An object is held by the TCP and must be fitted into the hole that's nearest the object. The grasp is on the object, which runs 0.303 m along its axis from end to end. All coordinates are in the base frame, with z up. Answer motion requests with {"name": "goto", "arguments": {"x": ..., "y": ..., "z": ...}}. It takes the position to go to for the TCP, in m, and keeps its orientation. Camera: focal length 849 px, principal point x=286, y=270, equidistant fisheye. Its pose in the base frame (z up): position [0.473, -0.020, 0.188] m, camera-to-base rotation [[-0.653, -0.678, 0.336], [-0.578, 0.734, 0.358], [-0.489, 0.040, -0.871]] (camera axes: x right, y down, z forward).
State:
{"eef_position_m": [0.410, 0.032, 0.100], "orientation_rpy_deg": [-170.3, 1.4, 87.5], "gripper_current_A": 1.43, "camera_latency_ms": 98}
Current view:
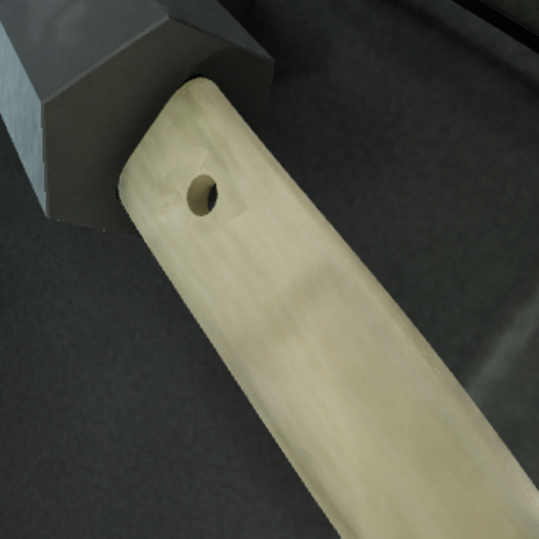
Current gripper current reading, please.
1.43 A

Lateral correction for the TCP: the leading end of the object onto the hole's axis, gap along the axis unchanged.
{"name": "goto", "arguments": {"x": 0.409, "y": 0.034, "z": 0.096}}

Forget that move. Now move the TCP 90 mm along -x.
{"name": "goto", "arguments": {"x": 0.320, "y": 0.032, "z": 0.100}}
